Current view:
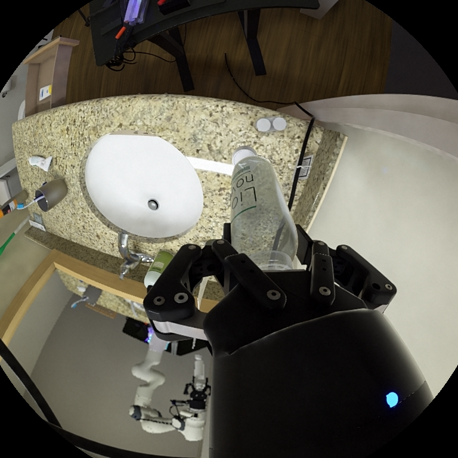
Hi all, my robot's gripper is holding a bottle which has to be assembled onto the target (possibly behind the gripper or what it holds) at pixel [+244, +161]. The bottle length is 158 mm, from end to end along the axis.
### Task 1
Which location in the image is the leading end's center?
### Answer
[253, 174]

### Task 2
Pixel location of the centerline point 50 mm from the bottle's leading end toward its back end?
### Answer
[257, 198]

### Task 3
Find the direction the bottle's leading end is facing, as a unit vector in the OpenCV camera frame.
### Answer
[0.01, -0.75, 0.66]

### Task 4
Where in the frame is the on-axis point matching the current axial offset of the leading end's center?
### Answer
[244, 162]

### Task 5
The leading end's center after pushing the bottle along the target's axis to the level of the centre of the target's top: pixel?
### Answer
[253, 171]

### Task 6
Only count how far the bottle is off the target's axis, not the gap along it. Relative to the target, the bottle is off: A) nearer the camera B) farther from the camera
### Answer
B

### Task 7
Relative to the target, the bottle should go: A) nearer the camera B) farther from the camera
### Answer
A

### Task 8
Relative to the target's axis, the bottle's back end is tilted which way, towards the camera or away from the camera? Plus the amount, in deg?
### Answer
away, 15°

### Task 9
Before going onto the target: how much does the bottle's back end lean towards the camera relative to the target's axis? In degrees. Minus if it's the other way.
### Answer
-15
